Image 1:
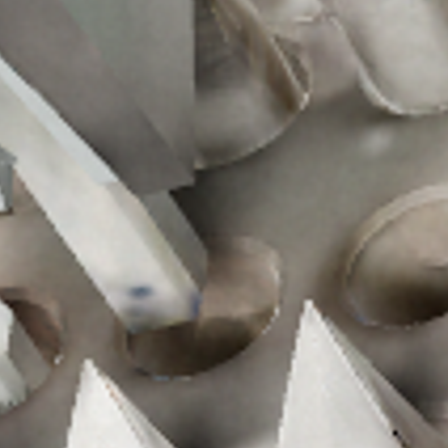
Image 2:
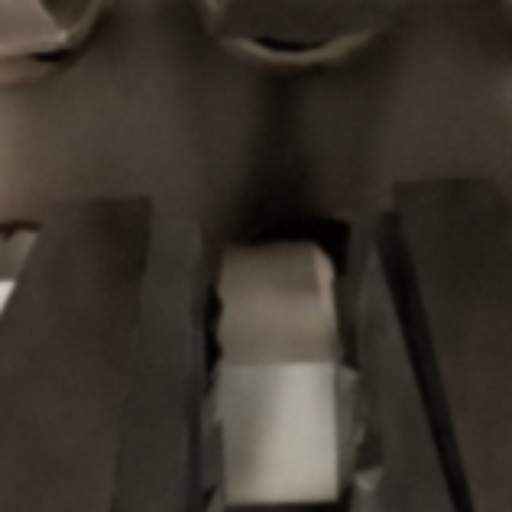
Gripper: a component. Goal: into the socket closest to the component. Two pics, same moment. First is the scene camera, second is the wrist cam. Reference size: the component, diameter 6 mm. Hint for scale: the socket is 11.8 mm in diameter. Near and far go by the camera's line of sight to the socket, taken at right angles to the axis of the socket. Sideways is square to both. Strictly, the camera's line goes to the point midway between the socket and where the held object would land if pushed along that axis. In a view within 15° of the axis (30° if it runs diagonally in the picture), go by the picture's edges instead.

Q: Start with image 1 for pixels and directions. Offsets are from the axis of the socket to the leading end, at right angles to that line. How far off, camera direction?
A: 2.5 mm too far from the camera.
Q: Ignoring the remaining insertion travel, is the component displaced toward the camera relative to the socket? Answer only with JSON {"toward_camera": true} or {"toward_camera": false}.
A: {"toward_camera": false}
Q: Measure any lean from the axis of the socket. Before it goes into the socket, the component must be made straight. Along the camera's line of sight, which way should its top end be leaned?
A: Away from the camera
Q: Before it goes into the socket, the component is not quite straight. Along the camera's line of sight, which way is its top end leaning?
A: Toward the camera
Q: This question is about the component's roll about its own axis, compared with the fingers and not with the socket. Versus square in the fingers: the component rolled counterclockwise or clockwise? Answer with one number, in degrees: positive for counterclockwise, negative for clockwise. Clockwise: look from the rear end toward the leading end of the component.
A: -1
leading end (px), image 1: (173, 292)
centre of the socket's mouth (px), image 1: (199, 307)
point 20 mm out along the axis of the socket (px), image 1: (77, 112)
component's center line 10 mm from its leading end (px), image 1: (112, 203)
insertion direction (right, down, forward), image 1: [0.36, 0.64, 0.68]
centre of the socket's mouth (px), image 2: (314, 319)
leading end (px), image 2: (278, 293)
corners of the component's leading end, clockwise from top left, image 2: (224, 244), (329, 240), (332, 341), (229, 345)
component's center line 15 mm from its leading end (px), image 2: (282, 360)
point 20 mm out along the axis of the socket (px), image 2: (330, 400)
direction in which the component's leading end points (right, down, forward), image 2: [-0.02, -0.28, 0.96]
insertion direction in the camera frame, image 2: [-0.02, -0.23, 0.97]
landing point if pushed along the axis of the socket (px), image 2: (278, 292)
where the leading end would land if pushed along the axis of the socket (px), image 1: (175, 295)
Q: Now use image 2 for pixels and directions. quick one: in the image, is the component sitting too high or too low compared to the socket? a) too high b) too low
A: a
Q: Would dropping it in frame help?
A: Yes
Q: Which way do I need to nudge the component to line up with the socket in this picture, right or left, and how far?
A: Right, 2.1 mm
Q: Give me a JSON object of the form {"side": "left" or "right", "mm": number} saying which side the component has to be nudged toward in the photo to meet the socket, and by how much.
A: {"side": "right", "mm": 2.1}
